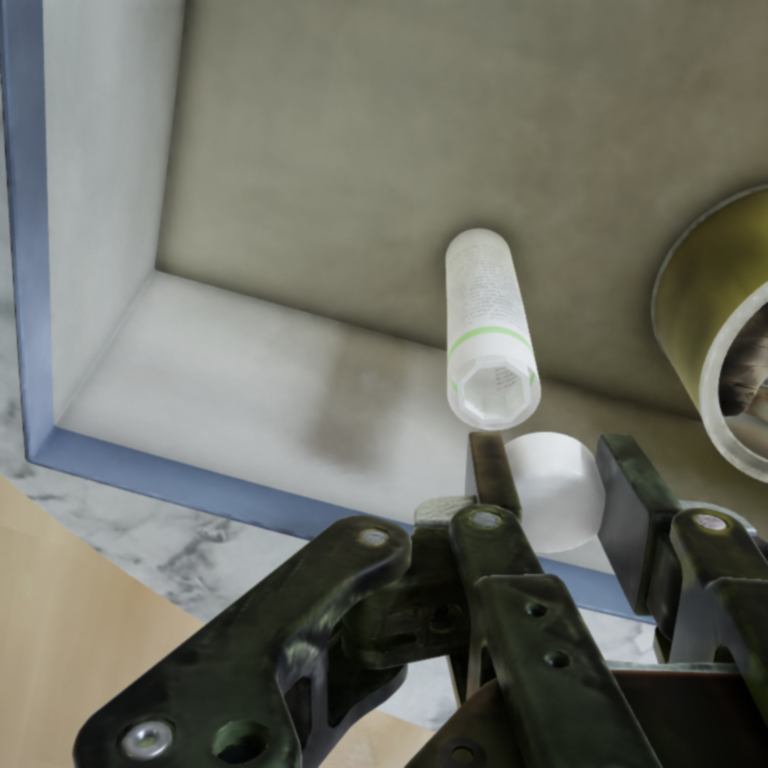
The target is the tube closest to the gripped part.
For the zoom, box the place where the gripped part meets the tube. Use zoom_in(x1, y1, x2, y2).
zoom_in(440, 320, 670, 550)
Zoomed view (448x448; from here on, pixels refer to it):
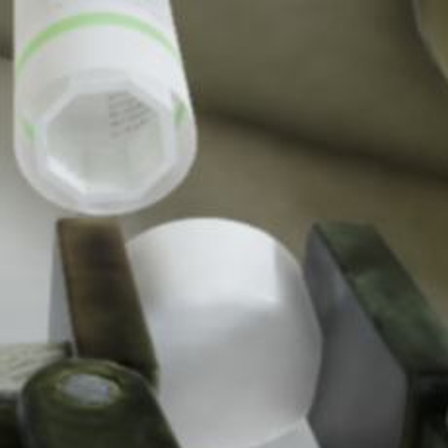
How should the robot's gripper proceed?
Shift the gripped part 8.2 mm left and 7.2 mm to the near side. Then push it straight on.
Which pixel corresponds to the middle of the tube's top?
[105, 143]
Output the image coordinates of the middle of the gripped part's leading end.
[199, 301]
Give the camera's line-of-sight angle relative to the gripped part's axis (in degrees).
37
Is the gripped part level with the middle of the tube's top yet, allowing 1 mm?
no
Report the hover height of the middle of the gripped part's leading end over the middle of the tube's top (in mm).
26.7
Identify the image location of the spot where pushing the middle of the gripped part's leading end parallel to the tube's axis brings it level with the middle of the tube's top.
[174, 178]
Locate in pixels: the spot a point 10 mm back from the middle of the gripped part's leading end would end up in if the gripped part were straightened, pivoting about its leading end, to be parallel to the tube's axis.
[210, 356]
